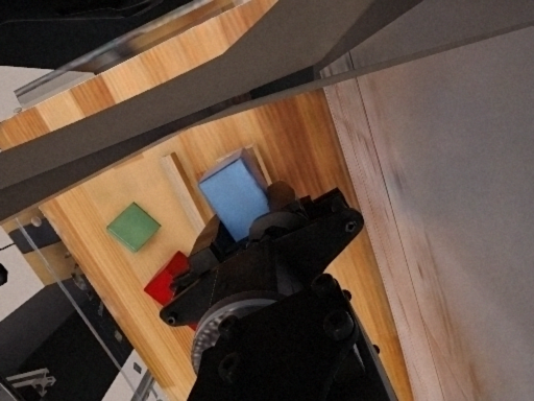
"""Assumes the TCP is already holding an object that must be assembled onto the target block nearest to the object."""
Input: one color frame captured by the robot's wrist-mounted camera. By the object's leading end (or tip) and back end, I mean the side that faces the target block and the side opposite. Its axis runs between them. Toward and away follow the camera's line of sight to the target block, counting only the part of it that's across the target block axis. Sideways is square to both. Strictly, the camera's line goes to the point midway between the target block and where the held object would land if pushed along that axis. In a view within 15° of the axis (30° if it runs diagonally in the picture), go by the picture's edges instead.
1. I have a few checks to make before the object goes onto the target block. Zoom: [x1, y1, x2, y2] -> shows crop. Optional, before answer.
[150, 80, 330, 260]
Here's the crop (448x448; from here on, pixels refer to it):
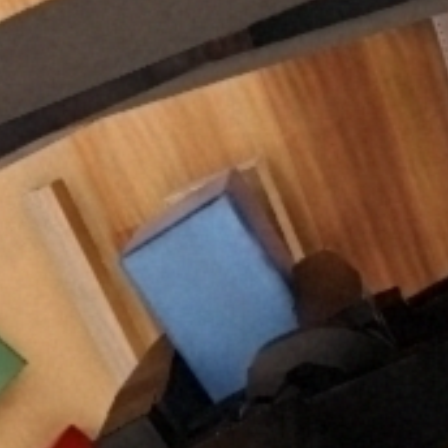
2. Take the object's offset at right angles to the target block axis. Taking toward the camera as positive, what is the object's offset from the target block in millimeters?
3.3 mm
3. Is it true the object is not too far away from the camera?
Yes
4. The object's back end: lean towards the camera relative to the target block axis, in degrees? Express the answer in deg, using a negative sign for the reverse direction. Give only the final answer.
5
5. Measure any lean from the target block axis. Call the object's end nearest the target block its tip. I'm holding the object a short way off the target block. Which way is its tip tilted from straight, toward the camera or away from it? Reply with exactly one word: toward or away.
away
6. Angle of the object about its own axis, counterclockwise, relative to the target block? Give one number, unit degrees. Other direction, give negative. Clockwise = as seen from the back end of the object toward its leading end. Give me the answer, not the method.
9
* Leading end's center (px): (248, 293)
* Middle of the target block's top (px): (250, 278)
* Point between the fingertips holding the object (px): (265, 327)
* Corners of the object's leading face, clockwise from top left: (136, 225), (235, 164), (355, 357), (260, 409)
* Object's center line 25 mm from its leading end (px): (241, 325)
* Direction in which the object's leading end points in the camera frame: [0.01, -0.30, 0.95]
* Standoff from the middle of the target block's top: 18.6 mm
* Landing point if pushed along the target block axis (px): (258, 270)
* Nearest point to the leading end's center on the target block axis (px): (240, 301)
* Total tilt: 5°
